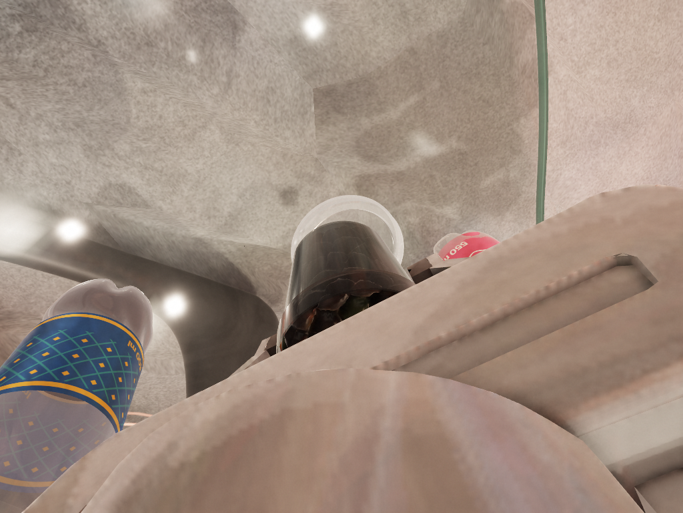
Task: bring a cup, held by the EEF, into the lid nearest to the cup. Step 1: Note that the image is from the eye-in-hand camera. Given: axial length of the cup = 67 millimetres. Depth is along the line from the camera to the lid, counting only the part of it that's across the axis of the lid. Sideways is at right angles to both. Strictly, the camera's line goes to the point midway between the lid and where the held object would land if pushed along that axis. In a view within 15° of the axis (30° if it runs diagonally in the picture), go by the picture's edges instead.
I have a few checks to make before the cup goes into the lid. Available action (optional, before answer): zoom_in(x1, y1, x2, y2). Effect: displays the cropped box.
zoom_in(190, 120, 450, 380)
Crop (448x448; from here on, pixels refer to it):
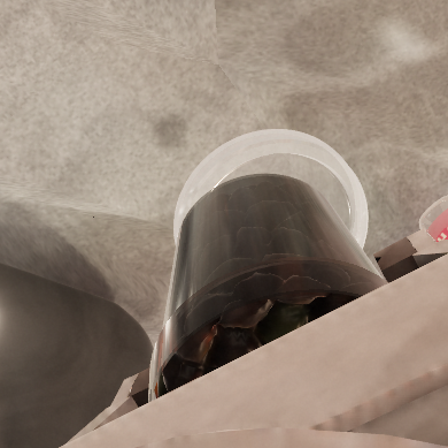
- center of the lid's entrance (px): [277, 235]
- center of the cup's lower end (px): [259, 244]
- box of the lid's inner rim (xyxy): [193, 153, 356, 308]
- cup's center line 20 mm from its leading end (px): [267, 283]
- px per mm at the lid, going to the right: 2.8
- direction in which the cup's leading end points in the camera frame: [-0.13, -0.53, 0.84]
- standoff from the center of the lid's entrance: 24.1 mm
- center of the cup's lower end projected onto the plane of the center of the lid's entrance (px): [242, 214]
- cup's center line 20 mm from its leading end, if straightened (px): [276, 274]
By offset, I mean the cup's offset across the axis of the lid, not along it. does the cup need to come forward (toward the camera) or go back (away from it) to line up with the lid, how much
back, 13.9 mm
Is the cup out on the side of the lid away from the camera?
No
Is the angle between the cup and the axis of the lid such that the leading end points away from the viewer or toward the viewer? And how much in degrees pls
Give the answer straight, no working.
3° toward
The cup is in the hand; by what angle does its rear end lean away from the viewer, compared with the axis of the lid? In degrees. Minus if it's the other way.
3
